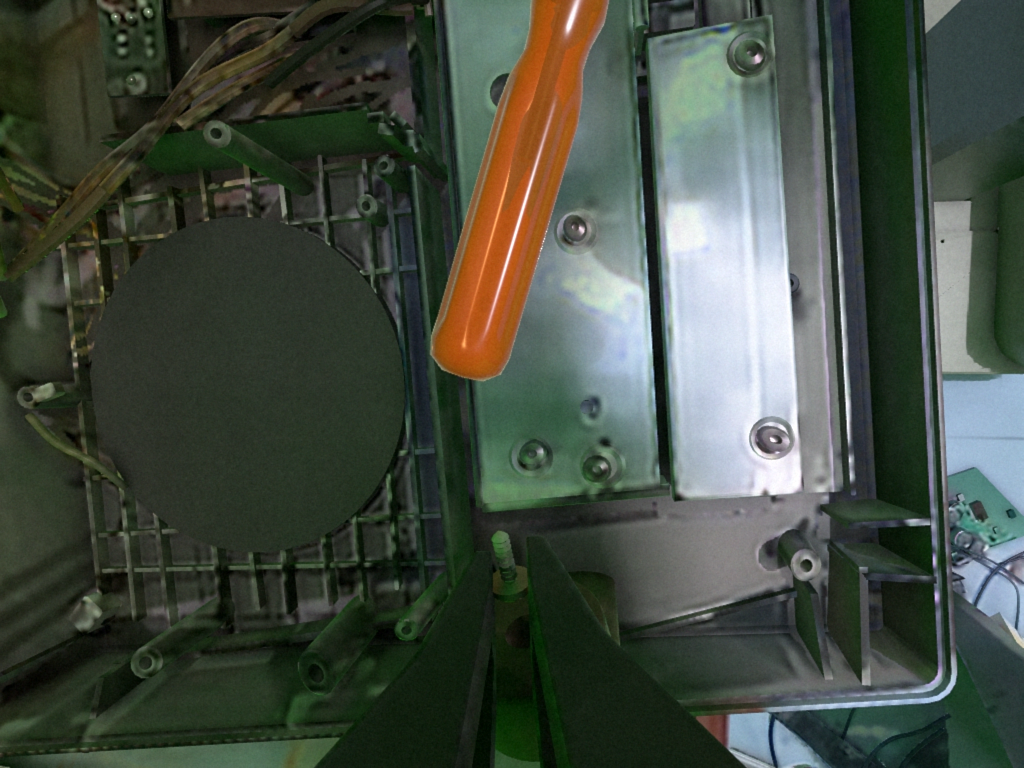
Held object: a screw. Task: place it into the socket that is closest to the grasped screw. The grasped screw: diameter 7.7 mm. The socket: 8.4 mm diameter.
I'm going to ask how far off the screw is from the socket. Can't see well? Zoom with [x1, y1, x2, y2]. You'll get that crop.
[380, 490, 590, 700]
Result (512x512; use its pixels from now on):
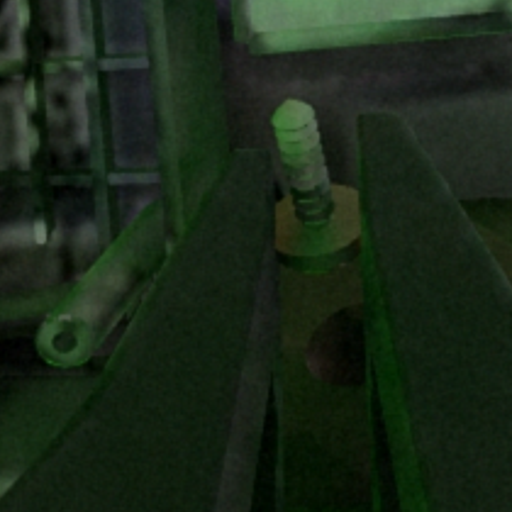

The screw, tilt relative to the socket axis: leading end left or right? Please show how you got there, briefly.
Leading end at (324, 248)
10 mm back along its center line: (297, 134)
If it were straight, that would be at (285, 139)
The difference has a component of 13.3 px right
At about 14.34 px/mm, that's 13.3 / 14.34 = 0.9 mm
Its back end leans asin(0.9 / 10) = 5° that way, so its leading end points left
So: left

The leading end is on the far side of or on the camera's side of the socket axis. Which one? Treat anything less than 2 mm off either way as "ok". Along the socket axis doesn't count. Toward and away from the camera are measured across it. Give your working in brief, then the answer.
Leading end at (324, 248), socket at (357, 343)
Gap along the axis ≈ 13.1 mm
Pushed straight in, it lands at (371, 379)
Its miss has a component of 38.6 px towards the camera
Scale that way ≈ 9.56 px/mm
Offset = 38.6 / 9.56 = 4.0 mm
So: camera's side
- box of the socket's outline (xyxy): [305, 302, 410, 386]
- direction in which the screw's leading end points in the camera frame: [0.19, 0.91, 0.36]
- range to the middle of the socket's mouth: 13.0 cm
